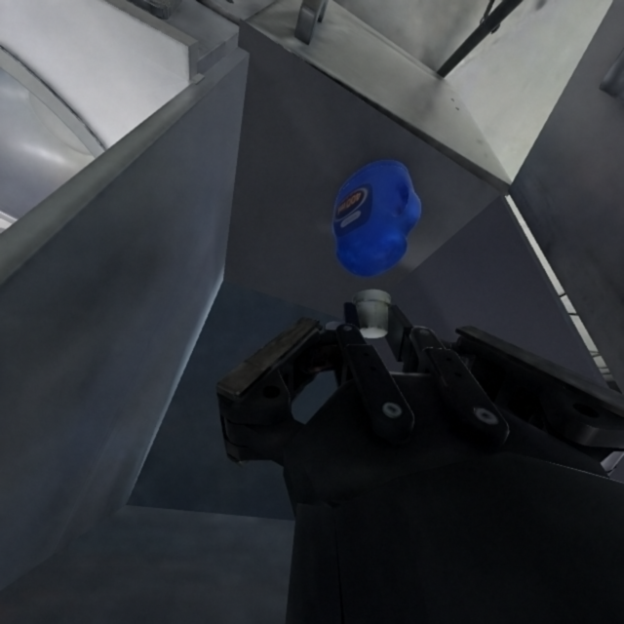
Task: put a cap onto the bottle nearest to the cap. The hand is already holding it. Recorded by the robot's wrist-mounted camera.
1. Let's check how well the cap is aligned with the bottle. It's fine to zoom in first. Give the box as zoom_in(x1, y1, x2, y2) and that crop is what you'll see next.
zoom_in(300, 220, 430, 350)
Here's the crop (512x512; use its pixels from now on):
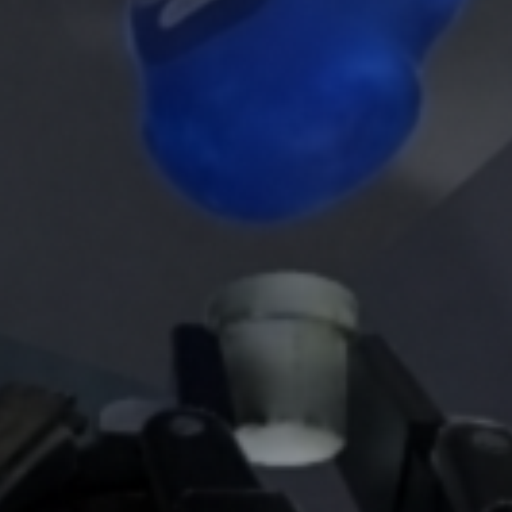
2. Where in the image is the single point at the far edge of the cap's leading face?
(280, 343)
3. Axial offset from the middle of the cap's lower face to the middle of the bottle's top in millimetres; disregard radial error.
28 mm
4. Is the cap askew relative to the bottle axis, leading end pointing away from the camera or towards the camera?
towards
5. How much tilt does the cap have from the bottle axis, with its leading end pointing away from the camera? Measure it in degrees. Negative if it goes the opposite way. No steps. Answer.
-8
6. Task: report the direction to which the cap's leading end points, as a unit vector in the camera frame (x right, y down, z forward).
[0.08, -0.90, 0.43]
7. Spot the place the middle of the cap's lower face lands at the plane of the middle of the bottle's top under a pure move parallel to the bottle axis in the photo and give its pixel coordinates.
(276, 188)
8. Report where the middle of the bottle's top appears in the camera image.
(289, 188)
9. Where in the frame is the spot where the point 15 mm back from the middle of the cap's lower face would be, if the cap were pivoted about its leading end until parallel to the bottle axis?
(280, 383)
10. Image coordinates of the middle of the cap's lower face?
(278, 309)
